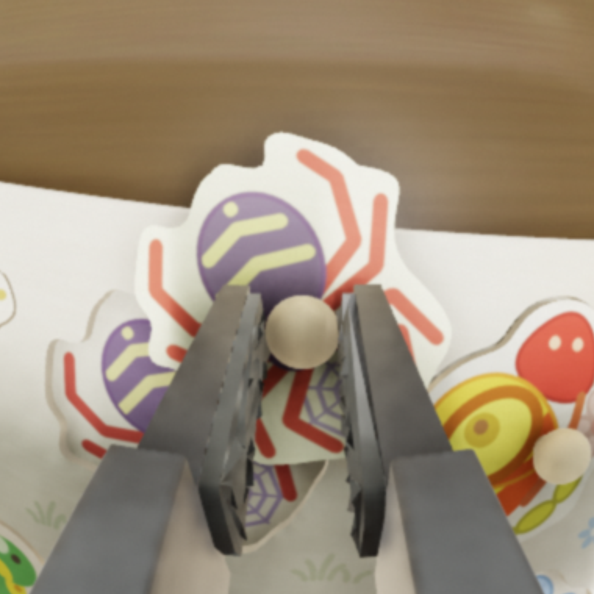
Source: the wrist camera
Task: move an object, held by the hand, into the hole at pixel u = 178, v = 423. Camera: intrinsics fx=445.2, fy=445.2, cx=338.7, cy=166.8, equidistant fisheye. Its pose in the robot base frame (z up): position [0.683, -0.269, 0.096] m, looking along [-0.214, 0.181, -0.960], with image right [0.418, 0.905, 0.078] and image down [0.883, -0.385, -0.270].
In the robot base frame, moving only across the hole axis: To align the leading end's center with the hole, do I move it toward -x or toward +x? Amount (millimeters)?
14.0 mm +x
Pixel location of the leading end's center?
(294, 304)
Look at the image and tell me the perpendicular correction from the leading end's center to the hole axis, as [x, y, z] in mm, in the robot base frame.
[14.0, -32.6, 0.0]
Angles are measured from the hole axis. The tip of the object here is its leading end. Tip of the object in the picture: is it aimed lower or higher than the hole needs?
higher
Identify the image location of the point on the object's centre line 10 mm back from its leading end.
(292, 309)
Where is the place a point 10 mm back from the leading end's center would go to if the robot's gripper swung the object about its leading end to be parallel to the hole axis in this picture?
(293, 306)
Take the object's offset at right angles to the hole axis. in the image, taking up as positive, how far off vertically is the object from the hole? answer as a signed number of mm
+26.4 mm
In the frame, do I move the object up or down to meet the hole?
down
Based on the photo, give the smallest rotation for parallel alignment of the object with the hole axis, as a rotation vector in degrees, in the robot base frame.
[-3, -3, 0]
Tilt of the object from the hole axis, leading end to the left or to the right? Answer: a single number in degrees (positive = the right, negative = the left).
1
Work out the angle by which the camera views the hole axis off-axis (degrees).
24
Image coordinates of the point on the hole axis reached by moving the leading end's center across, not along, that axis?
(175, 427)
